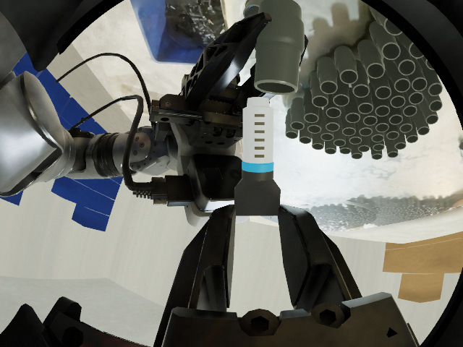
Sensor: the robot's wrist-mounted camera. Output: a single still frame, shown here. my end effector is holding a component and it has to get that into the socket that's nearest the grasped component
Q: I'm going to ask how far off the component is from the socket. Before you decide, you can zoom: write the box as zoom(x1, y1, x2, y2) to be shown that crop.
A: zoom(170, 60, 330, 220)
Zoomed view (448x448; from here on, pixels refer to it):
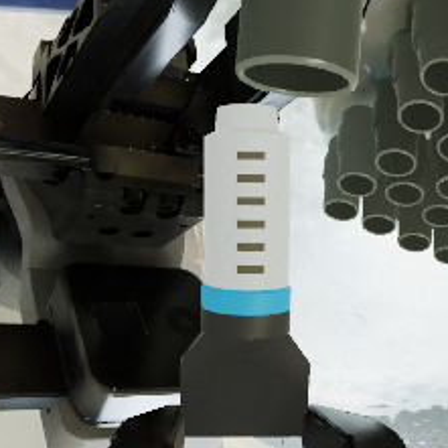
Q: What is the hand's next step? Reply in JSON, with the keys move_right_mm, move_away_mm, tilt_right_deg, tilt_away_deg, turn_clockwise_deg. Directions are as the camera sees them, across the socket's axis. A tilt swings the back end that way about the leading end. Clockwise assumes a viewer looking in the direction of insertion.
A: {"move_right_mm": 7.9, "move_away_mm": 0.1, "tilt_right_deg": -6, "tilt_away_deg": -5, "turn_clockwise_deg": 0}
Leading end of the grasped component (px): (246, 108)
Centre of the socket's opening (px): (296, 81)
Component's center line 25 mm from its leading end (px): (247, 254)
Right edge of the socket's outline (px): (349, 88)
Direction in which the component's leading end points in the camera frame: [-0.01, -0.98, -0.22]
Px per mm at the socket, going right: 5.9
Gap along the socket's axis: 5.8 mm
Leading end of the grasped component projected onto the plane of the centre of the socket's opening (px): (249, 76)
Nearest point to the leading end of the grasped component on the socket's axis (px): (293, 113)
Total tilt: 7°
